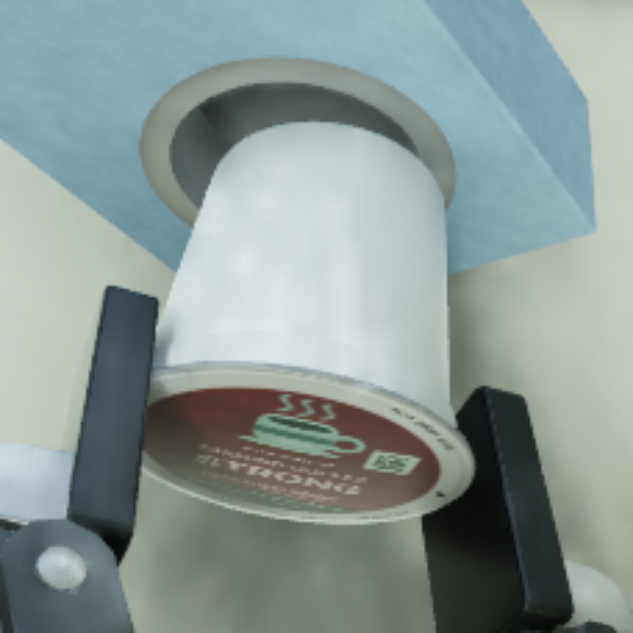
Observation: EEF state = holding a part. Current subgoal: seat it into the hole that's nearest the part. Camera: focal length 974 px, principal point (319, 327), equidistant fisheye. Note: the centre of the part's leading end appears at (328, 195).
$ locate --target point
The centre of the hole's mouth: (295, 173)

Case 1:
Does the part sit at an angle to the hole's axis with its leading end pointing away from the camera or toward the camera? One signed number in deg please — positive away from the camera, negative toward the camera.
-1
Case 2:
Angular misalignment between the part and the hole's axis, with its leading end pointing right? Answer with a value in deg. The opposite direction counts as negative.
1
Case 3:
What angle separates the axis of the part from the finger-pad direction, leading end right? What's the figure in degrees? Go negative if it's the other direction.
3
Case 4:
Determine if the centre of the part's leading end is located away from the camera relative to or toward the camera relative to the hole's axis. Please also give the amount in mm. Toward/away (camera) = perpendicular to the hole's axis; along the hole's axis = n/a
2.7 mm away
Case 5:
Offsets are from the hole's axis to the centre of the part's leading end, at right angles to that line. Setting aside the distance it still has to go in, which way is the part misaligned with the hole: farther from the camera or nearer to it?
Farther
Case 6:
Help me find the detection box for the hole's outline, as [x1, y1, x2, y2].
[169, 82, 424, 248]
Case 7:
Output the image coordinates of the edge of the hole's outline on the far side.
(285, 246)
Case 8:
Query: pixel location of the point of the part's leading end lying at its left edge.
(214, 176)
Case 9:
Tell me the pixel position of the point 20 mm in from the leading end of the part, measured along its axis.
(310, 303)
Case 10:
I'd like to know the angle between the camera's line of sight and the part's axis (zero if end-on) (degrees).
52
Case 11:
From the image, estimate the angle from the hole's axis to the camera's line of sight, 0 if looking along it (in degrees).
51
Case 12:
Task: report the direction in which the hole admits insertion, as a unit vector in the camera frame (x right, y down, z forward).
[0.12, -0.85, 0.51]
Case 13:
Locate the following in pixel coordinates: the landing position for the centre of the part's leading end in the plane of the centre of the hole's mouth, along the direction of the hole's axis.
(329, 189)
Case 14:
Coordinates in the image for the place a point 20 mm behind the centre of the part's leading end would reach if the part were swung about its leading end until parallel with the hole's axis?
(312, 303)
